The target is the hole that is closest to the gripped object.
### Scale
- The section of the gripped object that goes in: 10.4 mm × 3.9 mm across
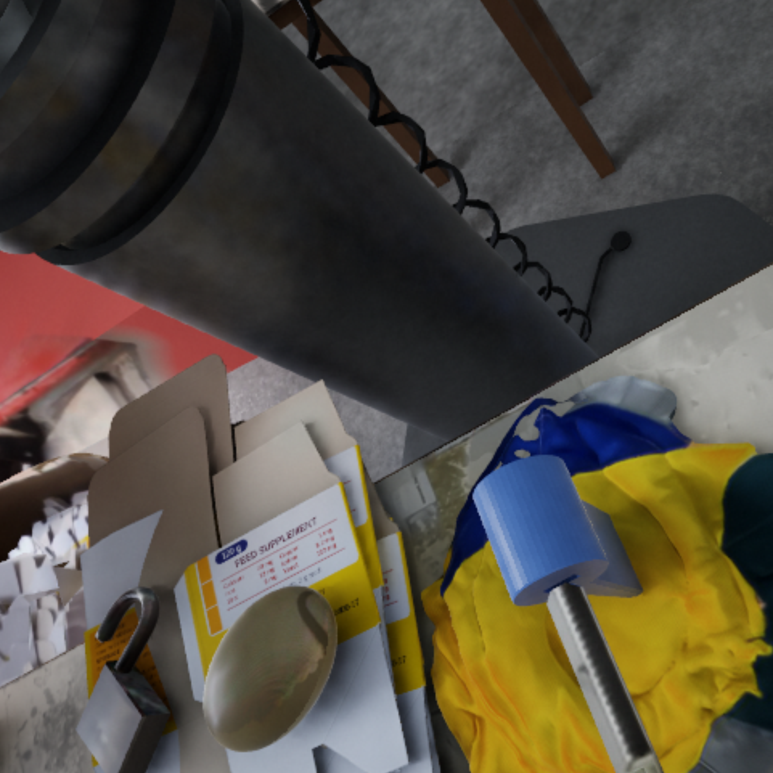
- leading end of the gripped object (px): x=561, y=587
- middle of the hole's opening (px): x=561, y=583
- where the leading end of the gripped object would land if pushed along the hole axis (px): x=557, y=577
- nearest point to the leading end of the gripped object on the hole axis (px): x=565, y=592
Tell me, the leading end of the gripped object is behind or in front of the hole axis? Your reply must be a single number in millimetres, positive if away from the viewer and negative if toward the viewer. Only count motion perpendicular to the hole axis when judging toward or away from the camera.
-8
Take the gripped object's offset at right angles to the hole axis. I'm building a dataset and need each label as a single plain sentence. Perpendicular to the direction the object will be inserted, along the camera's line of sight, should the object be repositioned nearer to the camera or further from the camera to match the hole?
It should be repositioned further from the camera.
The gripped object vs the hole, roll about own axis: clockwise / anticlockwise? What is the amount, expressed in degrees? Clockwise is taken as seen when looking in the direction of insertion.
1 degree anticlockwise
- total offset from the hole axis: 8 mm
